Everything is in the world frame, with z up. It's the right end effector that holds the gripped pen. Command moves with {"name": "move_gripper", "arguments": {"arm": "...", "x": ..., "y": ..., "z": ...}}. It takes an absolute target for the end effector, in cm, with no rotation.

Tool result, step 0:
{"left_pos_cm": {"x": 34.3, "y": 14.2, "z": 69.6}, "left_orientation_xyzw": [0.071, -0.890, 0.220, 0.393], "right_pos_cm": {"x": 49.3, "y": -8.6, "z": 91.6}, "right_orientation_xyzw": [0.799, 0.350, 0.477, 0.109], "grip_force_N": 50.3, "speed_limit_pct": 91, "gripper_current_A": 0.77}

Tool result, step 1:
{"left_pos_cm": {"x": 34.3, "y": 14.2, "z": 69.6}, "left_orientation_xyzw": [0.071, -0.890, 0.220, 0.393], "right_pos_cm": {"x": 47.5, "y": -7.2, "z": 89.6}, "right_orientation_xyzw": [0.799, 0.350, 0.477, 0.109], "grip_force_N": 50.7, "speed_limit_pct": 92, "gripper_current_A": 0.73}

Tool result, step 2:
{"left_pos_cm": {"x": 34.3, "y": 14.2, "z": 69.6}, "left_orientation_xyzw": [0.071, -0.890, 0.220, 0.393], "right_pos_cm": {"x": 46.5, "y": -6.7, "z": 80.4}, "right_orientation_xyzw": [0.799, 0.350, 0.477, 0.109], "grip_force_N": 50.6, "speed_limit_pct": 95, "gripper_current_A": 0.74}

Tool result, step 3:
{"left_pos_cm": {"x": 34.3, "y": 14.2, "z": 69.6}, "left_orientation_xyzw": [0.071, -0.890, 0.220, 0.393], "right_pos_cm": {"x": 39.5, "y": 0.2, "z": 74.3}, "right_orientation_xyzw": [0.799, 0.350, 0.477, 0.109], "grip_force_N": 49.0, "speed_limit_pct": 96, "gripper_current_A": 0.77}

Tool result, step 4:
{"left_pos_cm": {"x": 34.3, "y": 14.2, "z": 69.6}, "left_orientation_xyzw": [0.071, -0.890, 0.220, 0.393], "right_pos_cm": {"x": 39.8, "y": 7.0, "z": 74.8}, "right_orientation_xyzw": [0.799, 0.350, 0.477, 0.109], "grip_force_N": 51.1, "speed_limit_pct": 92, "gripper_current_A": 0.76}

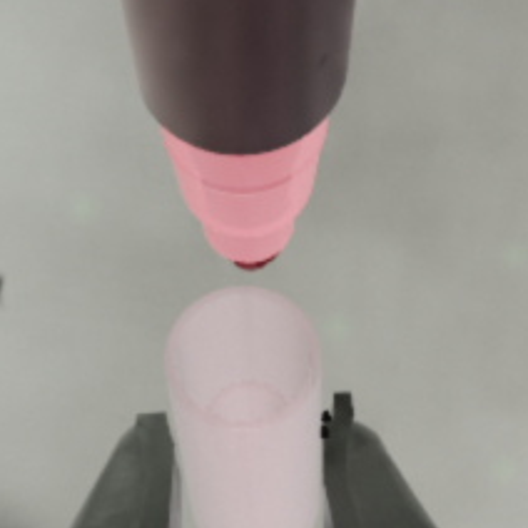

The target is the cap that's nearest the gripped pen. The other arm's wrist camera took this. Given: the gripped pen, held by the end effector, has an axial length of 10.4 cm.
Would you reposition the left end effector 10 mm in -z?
{"name": "move_gripper", "arguments": {"arm": "left", "x": 34.3, "y": 14.2, "z": 68.6}}
